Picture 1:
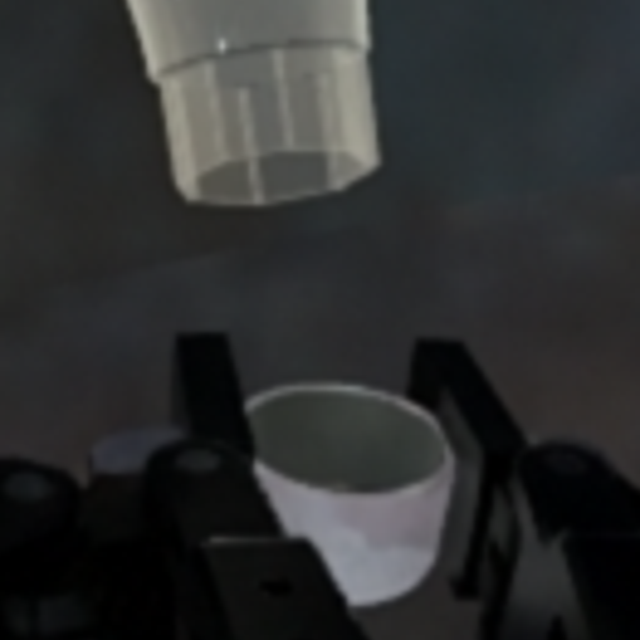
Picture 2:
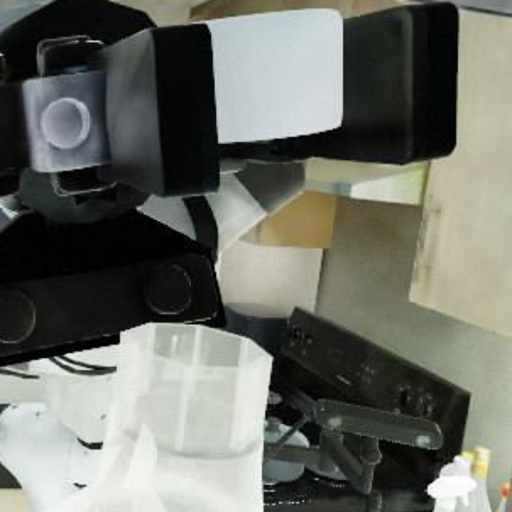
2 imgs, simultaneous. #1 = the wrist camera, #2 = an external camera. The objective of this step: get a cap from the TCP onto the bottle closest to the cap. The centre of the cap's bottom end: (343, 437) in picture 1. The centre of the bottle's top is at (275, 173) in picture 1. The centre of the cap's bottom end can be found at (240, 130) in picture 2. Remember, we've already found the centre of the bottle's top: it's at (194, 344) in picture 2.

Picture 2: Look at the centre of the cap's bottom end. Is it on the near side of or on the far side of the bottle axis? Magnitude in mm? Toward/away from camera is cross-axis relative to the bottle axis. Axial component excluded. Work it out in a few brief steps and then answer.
Picture 2: leading end at (240, 130), bottle at (194, 344)
Picture 1: leading end at (343, 437), bottle at (275, 173)
Let g be the gap along the axis, d the offset away from picture 2's camera, and s the offset to the right in picture 2
s ≈ 3.3 mm
In picture 2 it looks 35.3 mm out along the axis: 0.96 g + 0.3 d = 35.3
In picture 1 it looks 4.6 mm across the axis (right is positive): 0.53 d + 0.85 s = 4.6
Solving: g = 35.7 mm, d = 3.4 mm
Answer: far side, 3.4 mm

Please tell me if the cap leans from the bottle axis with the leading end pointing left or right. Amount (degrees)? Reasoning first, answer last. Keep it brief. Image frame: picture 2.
Leading end at (240, 130)
10 mm back along its center line: (238, 67)
If it were straight, that would be at (248, 67)
The difference has a component of 10.1 px left
At about 6.45 px/mm, that's 10.1 / 6.45 = 1.6 mm
Its rear end leans asin(1.6 / 10) = 9° that way, so its leading end points right
Answer: right, 9°

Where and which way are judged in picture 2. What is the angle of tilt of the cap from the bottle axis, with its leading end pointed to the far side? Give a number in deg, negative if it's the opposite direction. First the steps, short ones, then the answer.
If it were straight, the cap would be seen about 92° from end-on
It's seen about 84° from end-on
Its rear end leans 92 - 84 = 8° to the near side, so its leading end points to the far side
Answer: +8
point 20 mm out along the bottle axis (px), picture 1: (295, 326)
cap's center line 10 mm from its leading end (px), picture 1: (333, 501)
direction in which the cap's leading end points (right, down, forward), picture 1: [0.03, -0.93, -0.38]
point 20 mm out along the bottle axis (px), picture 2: (208, 226)
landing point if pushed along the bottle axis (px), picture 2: (214, 341)
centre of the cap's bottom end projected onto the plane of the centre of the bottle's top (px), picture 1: (314, 171)
